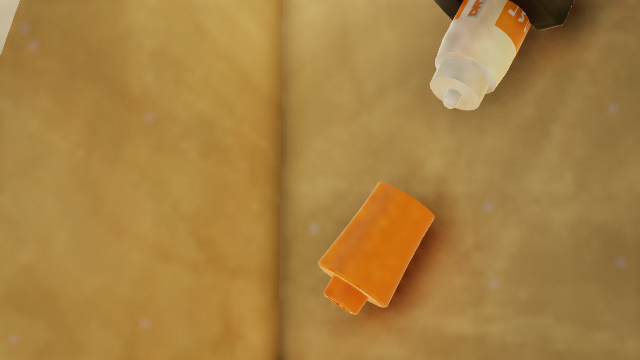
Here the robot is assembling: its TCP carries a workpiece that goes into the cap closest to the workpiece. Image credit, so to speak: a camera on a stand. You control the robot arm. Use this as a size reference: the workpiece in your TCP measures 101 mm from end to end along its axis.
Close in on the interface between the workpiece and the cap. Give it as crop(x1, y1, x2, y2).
crop(330, 0, 640, 310)
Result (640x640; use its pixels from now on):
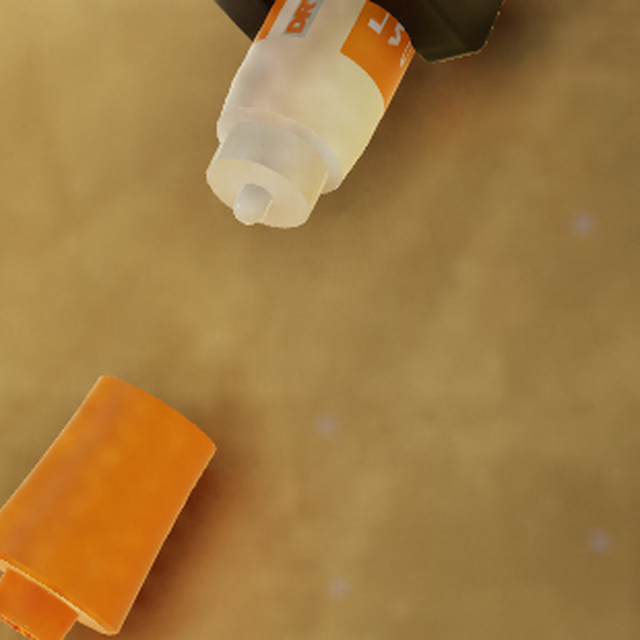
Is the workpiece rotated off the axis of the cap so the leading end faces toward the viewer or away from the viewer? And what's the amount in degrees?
toward, 12.1 deg
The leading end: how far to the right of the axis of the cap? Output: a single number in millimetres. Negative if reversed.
-4
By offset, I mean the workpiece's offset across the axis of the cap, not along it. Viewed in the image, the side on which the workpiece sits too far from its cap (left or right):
Left
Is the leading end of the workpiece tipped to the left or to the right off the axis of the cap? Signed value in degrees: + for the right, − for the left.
4.7
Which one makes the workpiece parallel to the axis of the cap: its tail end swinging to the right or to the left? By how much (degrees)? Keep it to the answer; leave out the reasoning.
right, 4.7 deg
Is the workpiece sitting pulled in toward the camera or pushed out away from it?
Pulled in toward the camera, 4 mm.
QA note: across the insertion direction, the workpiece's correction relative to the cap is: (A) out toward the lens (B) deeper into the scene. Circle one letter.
B
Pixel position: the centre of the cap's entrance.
[157, 413]
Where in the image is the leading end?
[243, 220]
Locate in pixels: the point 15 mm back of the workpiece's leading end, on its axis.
[297, 118]
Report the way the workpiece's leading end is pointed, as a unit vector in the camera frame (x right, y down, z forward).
[-0.46, 0.81, -0.36]
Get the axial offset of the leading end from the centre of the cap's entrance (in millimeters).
23 mm
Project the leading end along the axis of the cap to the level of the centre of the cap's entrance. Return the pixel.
[133, 390]
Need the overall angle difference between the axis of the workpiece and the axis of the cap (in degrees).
13.0 deg
